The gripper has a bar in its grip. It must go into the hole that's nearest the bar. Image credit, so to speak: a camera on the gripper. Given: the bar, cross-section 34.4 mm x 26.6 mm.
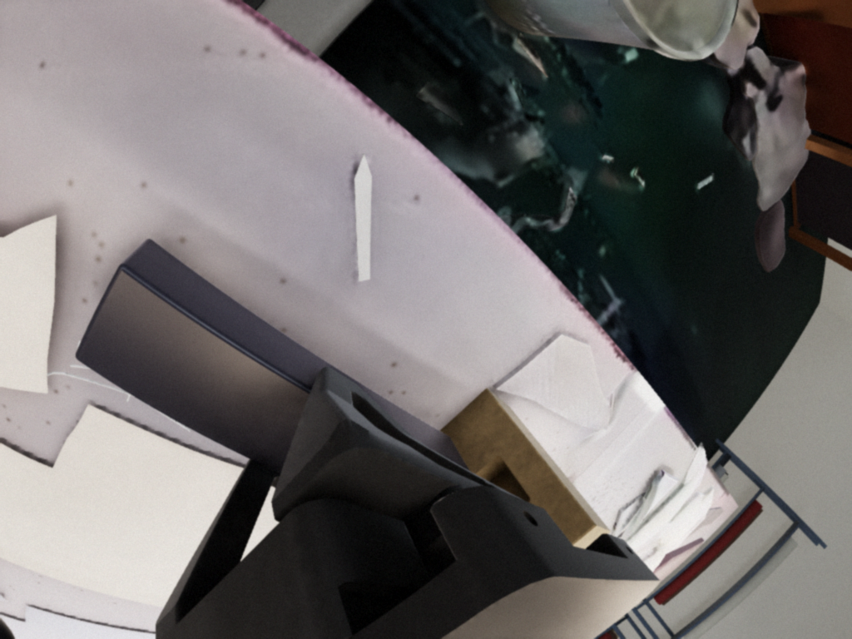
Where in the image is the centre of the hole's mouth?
(483, 501)

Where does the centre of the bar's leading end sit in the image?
(434, 480)

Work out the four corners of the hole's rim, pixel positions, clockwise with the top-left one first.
(441, 502), (498, 454), (531, 500), (467, 549)

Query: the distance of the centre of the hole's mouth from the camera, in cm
18.5 cm

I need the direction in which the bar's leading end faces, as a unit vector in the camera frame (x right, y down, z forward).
[0.65, 0.54, 0.53]

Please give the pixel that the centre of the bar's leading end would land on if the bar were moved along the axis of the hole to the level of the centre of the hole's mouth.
(451, 487)

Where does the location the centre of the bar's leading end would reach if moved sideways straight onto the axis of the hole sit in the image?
(468, 495)

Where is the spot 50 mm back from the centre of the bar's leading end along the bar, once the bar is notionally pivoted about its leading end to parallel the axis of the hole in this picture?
(353, 445)

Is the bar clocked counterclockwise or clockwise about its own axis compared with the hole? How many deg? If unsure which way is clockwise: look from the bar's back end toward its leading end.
counterclockwise, 1°

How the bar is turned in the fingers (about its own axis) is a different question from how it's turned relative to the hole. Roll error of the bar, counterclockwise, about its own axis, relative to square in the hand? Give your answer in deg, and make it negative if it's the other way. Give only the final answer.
-2

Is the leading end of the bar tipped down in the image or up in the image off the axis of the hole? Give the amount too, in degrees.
down, 1°

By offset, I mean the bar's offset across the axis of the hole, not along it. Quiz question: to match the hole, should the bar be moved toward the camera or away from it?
Toward it

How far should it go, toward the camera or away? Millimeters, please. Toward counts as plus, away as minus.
+19.4 mm

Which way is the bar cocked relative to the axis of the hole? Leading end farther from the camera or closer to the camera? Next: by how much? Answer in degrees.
closer, 6°

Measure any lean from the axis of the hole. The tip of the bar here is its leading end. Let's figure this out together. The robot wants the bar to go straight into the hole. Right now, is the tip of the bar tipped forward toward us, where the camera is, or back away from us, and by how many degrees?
Forward toward us, 6 degrees.

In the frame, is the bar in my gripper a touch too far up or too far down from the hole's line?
up

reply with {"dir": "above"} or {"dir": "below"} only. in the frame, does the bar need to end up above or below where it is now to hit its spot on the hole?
{"dir": "below"}
